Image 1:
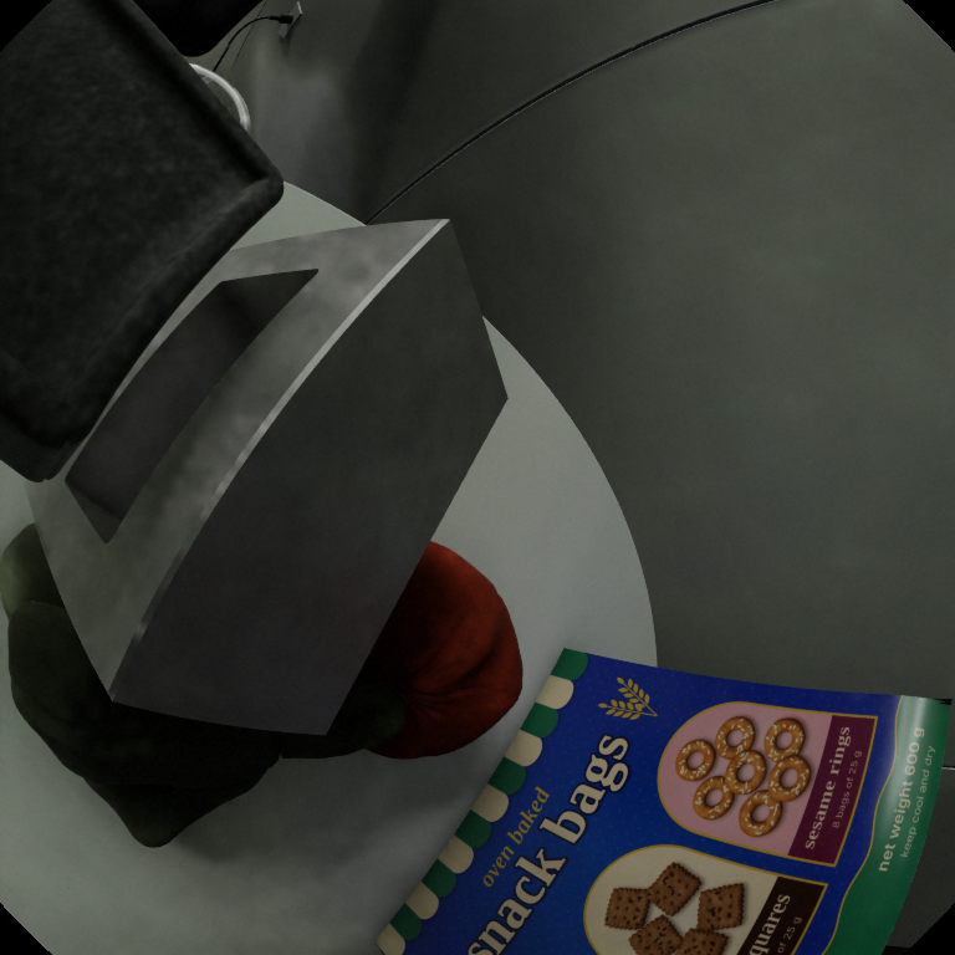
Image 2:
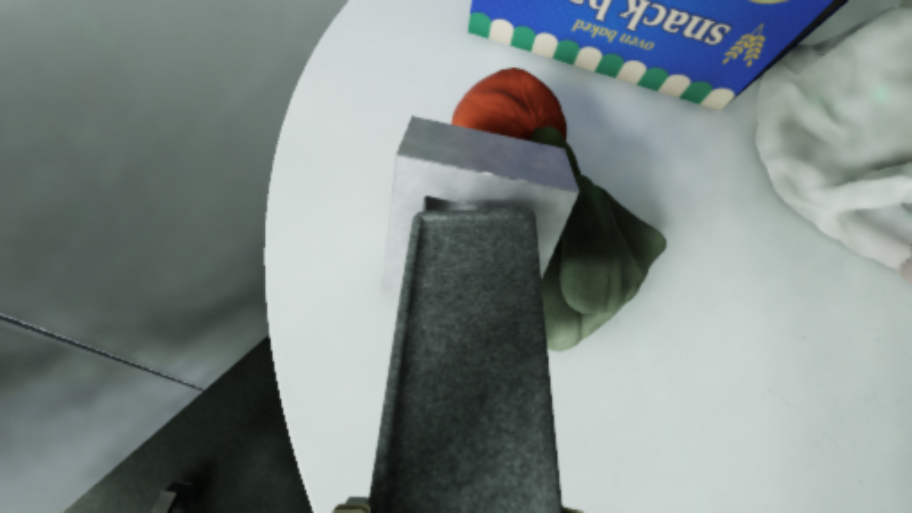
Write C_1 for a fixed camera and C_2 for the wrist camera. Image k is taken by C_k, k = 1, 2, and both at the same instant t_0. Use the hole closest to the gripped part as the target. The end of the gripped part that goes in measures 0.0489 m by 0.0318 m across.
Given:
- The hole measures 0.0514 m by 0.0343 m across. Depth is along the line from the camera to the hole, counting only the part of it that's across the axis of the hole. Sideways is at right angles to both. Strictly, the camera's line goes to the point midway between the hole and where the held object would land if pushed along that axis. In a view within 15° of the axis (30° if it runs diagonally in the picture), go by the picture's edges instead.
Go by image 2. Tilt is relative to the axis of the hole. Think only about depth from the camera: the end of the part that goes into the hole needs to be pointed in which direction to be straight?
Away from the camera

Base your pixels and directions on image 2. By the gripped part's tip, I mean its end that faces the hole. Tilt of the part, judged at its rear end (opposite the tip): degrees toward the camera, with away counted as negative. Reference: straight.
-14°

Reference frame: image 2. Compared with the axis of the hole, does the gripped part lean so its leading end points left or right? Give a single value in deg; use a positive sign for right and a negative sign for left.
-1

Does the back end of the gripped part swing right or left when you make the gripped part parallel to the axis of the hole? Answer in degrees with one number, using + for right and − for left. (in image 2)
-1

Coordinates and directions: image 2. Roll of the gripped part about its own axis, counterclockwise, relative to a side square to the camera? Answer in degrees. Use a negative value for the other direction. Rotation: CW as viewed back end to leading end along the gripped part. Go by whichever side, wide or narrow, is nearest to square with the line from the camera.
+4

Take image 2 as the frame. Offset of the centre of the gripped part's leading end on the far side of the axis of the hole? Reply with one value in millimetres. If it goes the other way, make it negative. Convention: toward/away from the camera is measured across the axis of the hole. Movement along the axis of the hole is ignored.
-9.7

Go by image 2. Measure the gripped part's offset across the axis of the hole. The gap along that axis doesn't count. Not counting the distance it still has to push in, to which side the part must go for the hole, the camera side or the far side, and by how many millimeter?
To the far side, 9.7 mm.

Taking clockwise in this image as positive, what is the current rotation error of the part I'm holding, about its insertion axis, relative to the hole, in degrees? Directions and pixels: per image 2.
-16°
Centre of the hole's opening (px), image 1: [168, 378]
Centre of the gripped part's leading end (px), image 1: [153, 332]
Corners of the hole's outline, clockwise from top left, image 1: [221, 280], [322, 268], [106, 550], [63, 479]
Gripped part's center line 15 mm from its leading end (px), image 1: [81, 264]
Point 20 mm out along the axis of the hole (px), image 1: [91, 292]
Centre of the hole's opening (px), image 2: [474, 238]
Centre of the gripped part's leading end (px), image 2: [476, 233]
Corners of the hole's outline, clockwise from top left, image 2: [424, 195], [540, 218], [518, 276], [414, 256]
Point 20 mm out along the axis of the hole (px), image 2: [472, 266]
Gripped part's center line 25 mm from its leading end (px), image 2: [474, 282]
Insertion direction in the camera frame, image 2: [0.06, -0.62, 0.79]
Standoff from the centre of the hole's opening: 10.0 mm
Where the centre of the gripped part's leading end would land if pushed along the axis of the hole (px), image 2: [476, 220]
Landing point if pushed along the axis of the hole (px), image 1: [195, 378]

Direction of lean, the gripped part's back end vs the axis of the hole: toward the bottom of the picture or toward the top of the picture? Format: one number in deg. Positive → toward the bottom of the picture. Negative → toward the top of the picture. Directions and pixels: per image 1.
+6

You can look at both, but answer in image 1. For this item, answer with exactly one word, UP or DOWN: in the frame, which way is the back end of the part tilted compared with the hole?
DOWN

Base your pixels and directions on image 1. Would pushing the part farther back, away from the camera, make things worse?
No

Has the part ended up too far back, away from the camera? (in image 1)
No
